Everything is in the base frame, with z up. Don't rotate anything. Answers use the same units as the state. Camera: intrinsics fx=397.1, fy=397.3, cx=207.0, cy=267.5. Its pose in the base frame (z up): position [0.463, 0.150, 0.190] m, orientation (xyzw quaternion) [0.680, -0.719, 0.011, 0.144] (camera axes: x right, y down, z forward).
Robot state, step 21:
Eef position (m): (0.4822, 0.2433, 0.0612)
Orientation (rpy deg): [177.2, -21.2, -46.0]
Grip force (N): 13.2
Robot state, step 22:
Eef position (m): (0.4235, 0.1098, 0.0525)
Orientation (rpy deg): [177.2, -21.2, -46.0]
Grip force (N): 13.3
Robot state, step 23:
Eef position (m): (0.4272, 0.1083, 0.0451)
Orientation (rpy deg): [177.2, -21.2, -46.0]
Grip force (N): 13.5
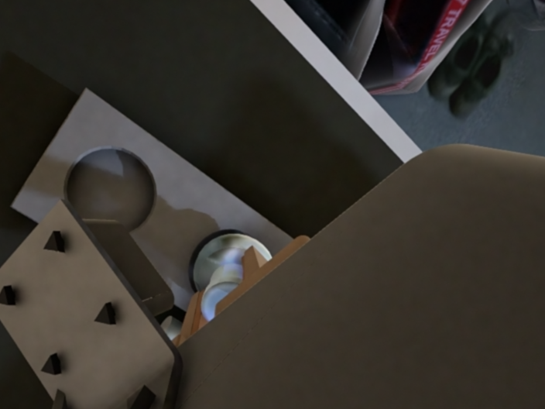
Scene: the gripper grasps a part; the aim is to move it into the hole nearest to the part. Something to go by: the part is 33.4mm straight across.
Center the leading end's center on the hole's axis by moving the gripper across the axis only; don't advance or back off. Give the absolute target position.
(0.4267, 0.1085, 0.0451)
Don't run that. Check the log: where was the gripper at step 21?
(0.4822, 0.2433, 0.0612)
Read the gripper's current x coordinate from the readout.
0.4272
